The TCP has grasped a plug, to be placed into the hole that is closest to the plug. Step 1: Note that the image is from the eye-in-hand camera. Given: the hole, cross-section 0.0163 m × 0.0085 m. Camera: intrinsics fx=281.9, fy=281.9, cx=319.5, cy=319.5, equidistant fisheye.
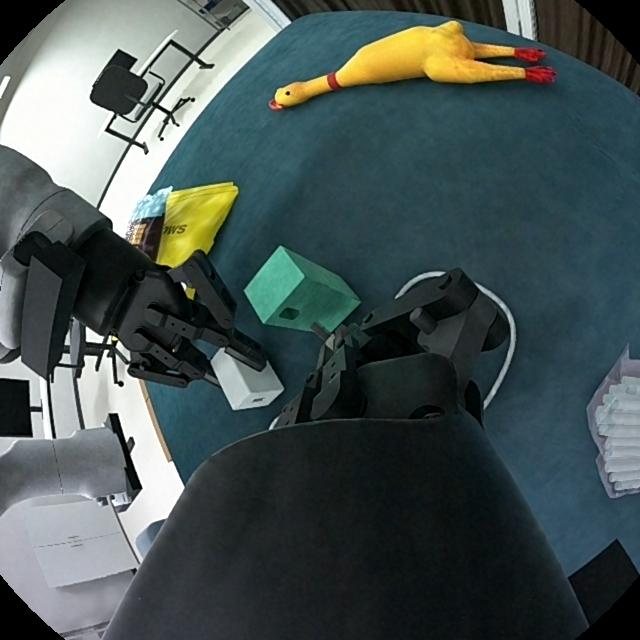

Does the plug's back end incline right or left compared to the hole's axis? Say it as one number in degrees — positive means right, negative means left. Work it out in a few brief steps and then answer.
Leading end at [313, 324]
10 mm back along its center line: [326, 335]
If it were straight, that would be at [322, 337]
The difference has a component of 4.2 px right
At about 1.76 px/mm, that's 4.2 / 1.76 = 2.4 mm
Its back end leans asin(2.4 / 10) = 14° that way, so its leading end points left
Answer: 14

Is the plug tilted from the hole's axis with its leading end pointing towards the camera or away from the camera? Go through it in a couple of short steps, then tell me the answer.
If it were straight, the plug would be seen about 64° from end-on
It's seen about 86° from end-on
Its back end leans 86 - 64 = 22° away from the camera, so its leading end points towards the camera
Answer: towards

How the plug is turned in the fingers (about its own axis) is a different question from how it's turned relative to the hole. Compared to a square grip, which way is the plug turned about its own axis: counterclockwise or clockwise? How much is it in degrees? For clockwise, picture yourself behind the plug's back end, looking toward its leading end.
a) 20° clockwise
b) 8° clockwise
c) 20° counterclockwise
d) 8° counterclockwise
b

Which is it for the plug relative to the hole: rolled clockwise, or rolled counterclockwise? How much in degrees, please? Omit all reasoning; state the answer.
clockwise, 10°

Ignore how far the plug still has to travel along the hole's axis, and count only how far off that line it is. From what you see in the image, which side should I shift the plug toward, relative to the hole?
The left

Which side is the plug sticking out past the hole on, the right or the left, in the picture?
right
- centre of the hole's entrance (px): [290, 313]
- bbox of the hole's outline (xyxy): [277, 306, 302, 320]
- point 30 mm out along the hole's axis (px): [316, 352]
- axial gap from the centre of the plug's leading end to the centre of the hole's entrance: 14.8 mm
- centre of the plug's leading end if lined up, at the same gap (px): [302, 332]
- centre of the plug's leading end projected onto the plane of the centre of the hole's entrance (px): [300, 306]
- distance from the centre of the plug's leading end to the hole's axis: 7.6 mm
